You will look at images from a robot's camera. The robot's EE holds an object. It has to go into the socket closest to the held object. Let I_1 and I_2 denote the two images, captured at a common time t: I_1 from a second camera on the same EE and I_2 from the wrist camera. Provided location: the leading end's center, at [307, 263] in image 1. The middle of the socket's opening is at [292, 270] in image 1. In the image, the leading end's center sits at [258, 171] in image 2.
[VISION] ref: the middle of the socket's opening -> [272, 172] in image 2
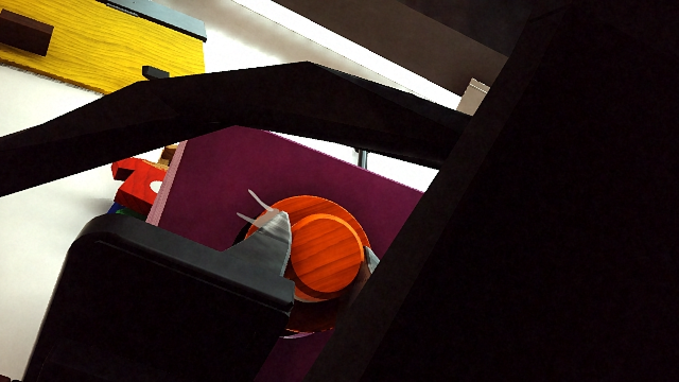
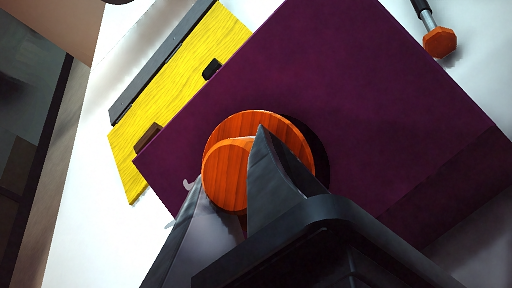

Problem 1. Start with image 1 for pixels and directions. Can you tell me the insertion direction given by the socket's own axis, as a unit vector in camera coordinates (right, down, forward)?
[-0.39, 0.18, 0.90]
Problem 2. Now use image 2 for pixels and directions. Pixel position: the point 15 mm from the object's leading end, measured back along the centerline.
[232, 177]
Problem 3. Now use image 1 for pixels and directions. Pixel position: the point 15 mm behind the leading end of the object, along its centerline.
[325, 255]
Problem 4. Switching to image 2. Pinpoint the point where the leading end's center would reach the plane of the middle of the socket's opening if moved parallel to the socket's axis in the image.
[270, 167]
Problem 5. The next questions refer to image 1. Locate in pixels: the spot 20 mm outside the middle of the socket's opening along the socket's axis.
[317, 266]
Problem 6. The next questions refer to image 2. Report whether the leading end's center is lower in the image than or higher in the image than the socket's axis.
higher
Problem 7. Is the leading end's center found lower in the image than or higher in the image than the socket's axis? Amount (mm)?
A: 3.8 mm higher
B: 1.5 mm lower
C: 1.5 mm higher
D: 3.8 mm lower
C
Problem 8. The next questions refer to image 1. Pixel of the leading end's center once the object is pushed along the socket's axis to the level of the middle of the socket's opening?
[294, 266]
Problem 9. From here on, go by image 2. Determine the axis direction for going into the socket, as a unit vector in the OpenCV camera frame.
[0.39, -0.05, 0.92]
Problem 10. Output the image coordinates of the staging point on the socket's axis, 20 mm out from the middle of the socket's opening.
[246, 179]
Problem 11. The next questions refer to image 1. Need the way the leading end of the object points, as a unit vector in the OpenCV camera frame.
[-0.34, 0.25, 0.91]
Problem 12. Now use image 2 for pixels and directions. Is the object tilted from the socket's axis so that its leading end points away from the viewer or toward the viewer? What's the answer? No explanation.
toward
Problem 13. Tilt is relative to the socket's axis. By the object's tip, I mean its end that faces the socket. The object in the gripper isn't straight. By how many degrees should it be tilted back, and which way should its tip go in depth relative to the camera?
5°, tip away from the camera
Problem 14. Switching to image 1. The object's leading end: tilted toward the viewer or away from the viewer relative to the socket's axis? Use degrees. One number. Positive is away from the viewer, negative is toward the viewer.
2
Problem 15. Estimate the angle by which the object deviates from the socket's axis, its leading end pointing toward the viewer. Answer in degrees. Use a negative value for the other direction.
-2
